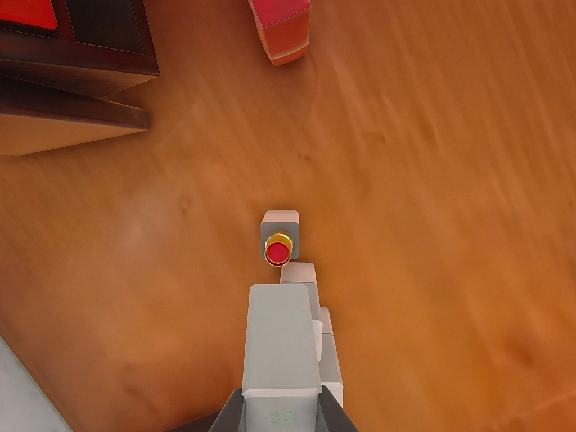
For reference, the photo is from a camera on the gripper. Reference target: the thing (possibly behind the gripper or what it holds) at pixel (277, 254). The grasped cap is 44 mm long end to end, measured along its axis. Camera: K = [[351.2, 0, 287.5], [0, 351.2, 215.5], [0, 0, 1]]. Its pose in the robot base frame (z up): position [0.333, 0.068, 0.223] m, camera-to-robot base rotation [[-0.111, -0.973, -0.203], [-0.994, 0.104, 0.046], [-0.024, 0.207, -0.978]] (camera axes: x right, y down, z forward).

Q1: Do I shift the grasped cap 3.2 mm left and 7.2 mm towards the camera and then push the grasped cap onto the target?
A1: Not yet. Tilt the grasped cap's tail end 6° left and 16° towards the camera, pivoting on its leading end. Then make that move, and slide it straight on.
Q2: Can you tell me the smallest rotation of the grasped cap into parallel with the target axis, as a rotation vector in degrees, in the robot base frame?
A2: [-2, 17, 0]
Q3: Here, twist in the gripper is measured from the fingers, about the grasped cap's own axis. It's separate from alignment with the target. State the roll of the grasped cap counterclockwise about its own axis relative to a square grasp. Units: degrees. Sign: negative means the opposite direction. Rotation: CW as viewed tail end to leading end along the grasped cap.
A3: -2
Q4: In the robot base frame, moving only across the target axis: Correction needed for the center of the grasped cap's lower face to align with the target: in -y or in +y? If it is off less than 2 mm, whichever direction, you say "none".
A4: none
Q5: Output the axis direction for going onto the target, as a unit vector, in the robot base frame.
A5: [0.00, 0.00, -1.00]
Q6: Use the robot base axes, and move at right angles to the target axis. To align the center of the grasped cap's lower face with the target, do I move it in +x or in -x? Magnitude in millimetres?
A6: 7.8 mm +x
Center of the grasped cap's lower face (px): [278, 305]
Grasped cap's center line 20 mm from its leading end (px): [279, 348]
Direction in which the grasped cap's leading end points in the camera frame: [-0.04, -0.48, 0.88]
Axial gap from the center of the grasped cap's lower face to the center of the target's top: 40.3 mm
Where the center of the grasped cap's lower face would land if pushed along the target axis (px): [282, 268]
